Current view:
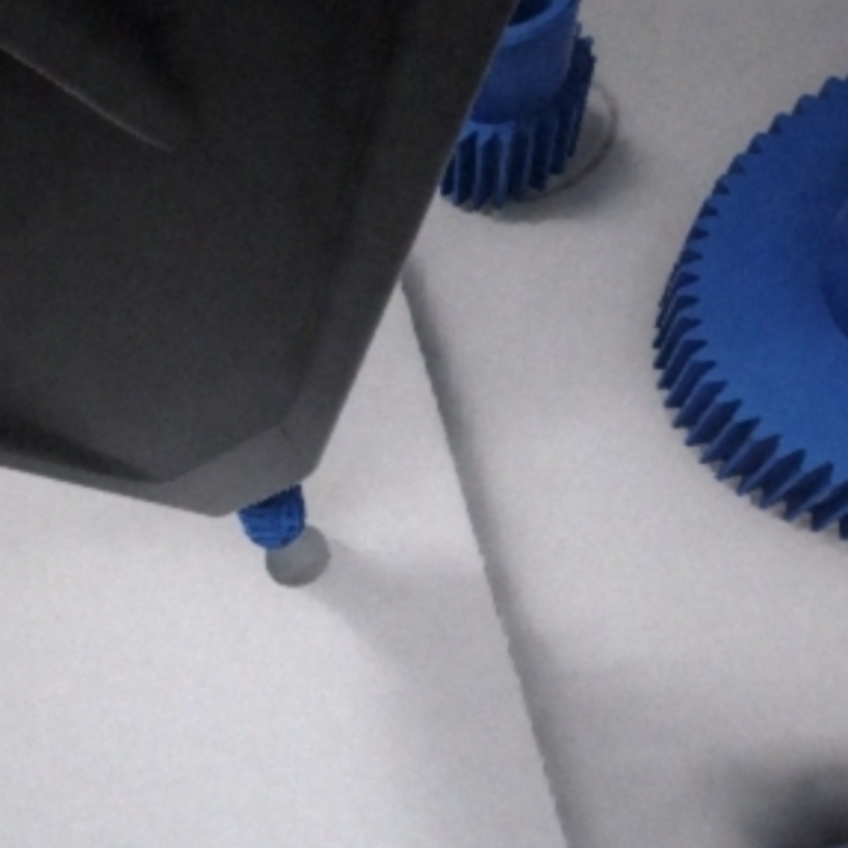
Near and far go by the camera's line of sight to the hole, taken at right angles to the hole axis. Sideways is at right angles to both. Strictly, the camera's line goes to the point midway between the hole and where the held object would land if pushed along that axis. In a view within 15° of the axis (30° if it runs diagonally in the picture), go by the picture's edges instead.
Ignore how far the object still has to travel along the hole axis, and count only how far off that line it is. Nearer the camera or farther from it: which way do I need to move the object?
Nearer the camera.
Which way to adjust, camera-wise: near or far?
Near.
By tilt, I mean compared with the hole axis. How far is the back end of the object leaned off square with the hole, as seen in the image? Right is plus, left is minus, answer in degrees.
6°
